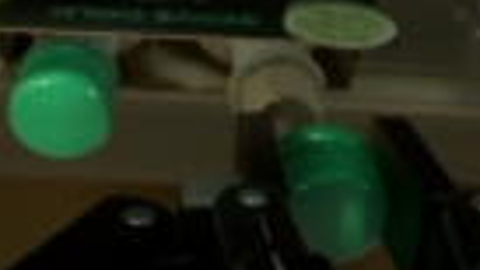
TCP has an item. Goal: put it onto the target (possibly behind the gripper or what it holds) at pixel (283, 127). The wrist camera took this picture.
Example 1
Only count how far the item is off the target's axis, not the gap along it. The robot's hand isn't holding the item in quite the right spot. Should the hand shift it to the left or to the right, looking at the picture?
It should shift it to the left.
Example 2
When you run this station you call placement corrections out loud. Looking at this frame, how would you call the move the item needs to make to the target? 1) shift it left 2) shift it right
1
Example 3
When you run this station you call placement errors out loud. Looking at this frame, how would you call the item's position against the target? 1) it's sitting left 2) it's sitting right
2
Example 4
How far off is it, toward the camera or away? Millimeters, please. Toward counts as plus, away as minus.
+4.9 mm
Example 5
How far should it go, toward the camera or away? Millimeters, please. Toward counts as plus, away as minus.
-4.9 mm
